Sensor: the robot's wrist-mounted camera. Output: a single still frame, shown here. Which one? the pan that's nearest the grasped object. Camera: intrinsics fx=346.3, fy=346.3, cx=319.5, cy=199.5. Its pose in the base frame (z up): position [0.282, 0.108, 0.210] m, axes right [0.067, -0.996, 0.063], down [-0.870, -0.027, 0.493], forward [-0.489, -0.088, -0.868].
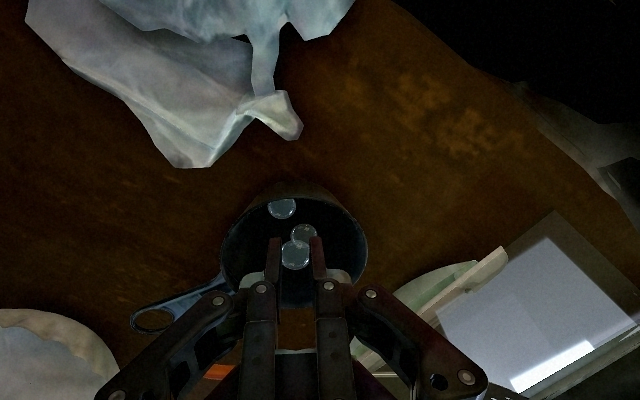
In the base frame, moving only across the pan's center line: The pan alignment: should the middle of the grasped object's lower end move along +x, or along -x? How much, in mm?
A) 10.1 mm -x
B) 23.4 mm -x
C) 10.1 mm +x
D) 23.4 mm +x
A
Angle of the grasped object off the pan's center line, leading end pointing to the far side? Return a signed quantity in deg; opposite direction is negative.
+2
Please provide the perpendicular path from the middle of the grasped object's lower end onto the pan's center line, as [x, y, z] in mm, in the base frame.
[-10.1, 0.3, 0.0]
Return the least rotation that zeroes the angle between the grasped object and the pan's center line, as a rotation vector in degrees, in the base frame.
[0, -2, 0]
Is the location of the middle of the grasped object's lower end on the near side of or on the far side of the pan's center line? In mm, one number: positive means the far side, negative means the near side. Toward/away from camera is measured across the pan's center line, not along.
-10.1
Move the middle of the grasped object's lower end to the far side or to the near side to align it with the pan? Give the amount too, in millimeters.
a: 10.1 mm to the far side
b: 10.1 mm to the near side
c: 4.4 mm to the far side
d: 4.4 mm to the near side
a
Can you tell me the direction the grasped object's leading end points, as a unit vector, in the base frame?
[-0.04, 0.01, -1.00]
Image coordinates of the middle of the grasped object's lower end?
[295, 251]
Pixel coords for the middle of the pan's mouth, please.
[294, 258]
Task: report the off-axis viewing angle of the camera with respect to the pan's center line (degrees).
39°
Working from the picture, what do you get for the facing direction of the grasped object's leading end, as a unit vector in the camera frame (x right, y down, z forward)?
[-0.07, -0.46, 0.88]
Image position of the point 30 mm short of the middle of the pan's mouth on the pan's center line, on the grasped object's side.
[294, 294]
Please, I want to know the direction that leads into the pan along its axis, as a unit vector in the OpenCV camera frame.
[-0.06, -0.49, 0.87]
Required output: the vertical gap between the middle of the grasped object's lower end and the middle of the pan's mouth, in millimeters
6.0 mm
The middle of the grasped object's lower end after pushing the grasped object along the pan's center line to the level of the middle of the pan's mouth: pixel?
[295, 245]
